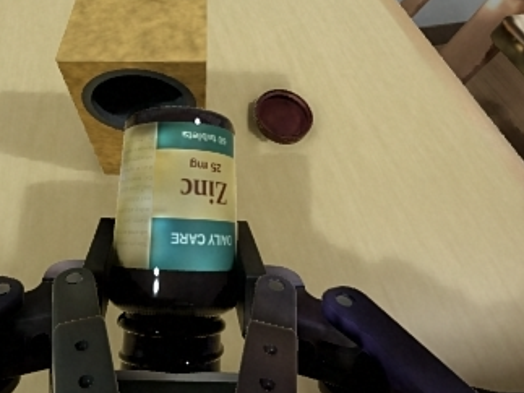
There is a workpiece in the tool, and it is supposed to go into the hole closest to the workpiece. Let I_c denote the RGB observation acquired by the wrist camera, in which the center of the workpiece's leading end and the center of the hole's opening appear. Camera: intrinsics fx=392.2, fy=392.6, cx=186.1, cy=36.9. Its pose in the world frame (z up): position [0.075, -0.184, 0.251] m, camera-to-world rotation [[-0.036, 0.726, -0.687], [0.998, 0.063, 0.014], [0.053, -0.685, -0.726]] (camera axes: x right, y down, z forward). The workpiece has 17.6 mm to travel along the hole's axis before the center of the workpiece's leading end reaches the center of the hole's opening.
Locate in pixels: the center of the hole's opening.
[139, 104]
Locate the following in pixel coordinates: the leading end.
[180, 120]
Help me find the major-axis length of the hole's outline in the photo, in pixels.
97 px
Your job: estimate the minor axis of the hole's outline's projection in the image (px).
54 px
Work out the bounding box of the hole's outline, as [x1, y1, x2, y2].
[90, 75, 187, 129]
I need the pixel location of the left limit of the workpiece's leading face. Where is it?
[127, 117]
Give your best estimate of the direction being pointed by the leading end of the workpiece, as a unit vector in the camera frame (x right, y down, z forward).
[0.03, -0.88, 0.47]
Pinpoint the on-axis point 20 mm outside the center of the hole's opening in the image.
[134, 141]
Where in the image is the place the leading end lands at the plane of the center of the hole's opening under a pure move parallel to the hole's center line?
[181, 87]
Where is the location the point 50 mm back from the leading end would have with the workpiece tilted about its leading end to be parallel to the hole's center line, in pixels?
[173, 245]
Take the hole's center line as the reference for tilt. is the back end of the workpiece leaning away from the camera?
yes
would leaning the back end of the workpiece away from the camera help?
no
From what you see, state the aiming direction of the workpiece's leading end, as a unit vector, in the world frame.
[-0.96, -0.02, 0.27]
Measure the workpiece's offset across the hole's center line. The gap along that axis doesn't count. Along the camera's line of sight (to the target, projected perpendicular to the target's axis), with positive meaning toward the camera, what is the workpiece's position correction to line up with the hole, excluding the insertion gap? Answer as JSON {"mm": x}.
{"mm": -17.4}
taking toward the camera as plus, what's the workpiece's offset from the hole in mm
+17.4 mm
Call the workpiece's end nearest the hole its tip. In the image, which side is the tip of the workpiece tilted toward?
Left
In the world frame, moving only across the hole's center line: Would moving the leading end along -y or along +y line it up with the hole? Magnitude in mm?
-y, 20.5 mm
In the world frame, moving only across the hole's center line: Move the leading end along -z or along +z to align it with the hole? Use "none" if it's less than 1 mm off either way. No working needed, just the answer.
-z
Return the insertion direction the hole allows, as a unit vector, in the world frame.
[-1.00, 0.00, 0.00]
